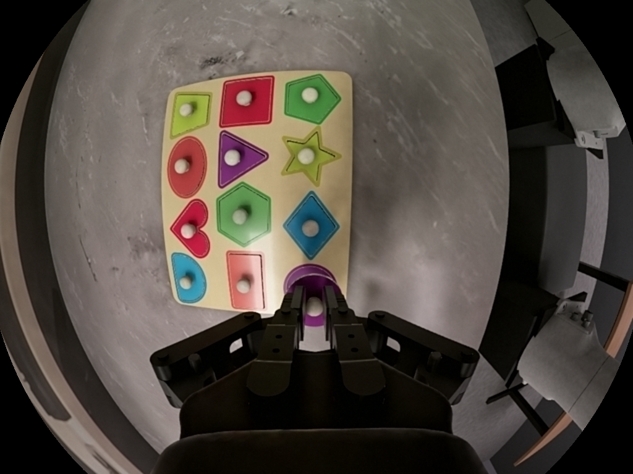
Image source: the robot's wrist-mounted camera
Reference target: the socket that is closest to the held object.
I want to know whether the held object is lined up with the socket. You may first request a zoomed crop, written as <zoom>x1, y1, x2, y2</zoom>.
<zoom>240, 210, 360, 330</zoom>
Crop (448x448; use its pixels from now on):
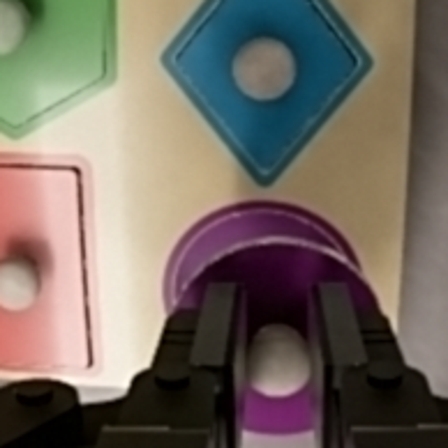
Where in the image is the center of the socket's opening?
(263,296)
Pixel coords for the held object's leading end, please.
(277,337)
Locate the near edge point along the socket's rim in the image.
(267,211)
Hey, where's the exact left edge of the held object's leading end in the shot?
(170,331)
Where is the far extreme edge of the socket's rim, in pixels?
(259,373)
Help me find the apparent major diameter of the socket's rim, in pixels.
178 px
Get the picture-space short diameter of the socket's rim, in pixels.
158 px
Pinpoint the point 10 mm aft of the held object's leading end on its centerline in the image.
(277,359)
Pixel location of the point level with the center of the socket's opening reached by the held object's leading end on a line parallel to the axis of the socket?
(279,265)
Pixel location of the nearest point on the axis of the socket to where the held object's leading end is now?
(258,371)
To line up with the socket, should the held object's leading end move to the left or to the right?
Left
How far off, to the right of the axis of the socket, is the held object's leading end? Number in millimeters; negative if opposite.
3.6
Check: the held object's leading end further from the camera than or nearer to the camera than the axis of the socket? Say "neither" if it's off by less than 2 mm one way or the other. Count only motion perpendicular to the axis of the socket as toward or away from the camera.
Nearer
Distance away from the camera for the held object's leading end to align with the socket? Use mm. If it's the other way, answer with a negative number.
8.1
